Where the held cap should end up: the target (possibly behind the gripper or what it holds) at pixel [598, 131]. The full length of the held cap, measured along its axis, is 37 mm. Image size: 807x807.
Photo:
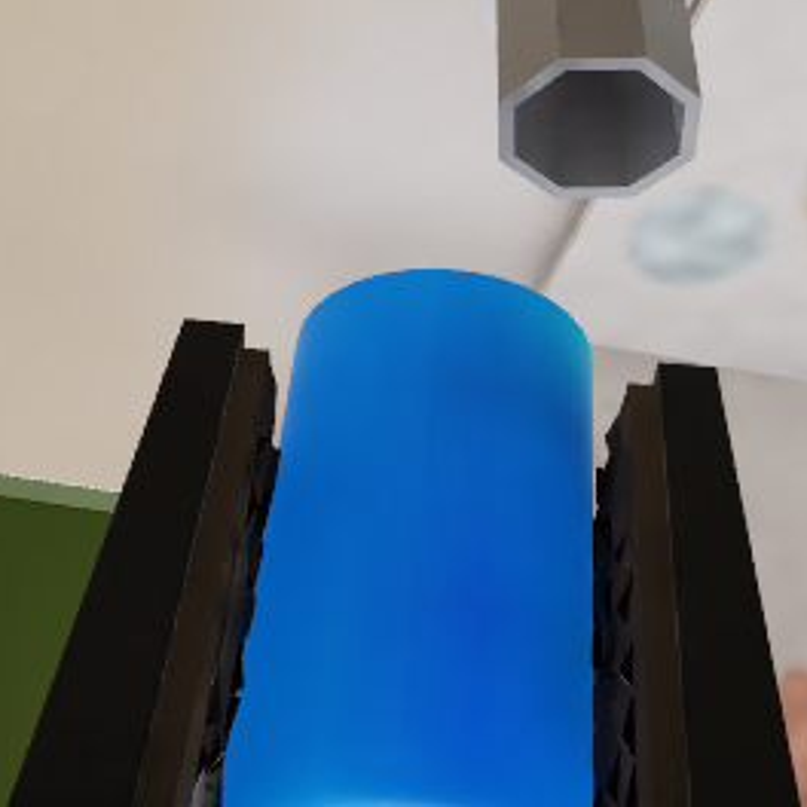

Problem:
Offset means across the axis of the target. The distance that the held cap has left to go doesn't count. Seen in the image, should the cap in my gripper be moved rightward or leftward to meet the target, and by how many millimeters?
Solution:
Rightward, 13.6 mm
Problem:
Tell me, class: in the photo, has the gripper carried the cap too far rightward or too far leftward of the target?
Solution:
It has carried it too far leftward.
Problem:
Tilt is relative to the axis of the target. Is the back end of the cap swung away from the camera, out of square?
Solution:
Yes
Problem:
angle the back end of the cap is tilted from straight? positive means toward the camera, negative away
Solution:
-2.2°
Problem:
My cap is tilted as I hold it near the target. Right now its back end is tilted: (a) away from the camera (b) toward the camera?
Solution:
a
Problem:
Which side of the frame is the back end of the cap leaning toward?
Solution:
Left
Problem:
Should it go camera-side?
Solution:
Yes.
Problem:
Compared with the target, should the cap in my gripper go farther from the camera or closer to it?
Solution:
It should go closer to the camera.
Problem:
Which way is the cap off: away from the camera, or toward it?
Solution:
away
